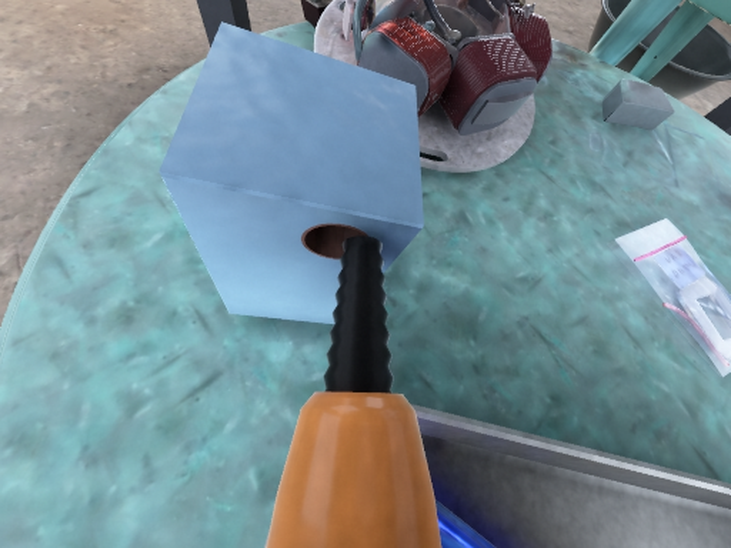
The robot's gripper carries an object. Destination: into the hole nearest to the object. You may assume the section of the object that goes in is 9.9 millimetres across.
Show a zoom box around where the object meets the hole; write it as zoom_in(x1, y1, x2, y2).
zoom_in(210, 150, 550, 490)
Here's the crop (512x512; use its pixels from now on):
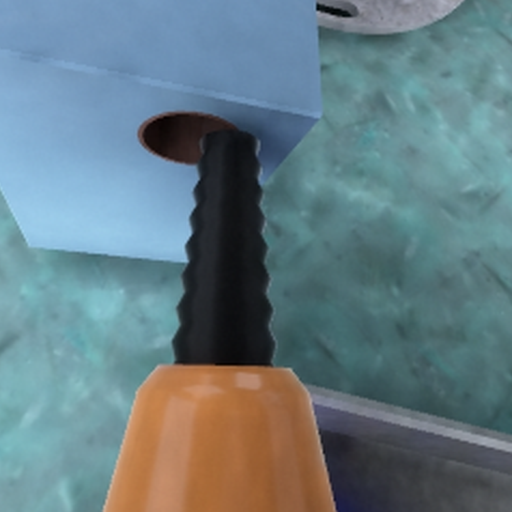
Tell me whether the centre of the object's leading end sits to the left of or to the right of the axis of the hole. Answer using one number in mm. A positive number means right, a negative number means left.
4.4
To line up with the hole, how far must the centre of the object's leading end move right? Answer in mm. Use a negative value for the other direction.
-4.4
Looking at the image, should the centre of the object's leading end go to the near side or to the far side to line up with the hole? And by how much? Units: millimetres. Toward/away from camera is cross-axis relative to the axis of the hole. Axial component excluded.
far side, 2.6 mm
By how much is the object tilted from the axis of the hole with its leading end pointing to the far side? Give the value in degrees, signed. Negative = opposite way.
-1
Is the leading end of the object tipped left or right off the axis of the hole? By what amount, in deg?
left, 1 degree
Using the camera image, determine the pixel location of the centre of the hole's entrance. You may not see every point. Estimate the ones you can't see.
[191, 141]
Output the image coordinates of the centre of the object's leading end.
[229, 141]
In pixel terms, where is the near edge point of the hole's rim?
[191, 114]
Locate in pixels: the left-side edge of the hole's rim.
[142, 137]
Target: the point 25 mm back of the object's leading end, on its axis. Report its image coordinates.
[222, 384]
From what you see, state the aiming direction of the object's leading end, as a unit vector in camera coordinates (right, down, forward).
[0.02, -0.92, 0.39]
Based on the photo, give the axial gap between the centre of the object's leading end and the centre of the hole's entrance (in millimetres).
1.1 mm
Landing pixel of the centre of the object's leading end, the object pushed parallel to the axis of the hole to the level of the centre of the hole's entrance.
[230, 132]
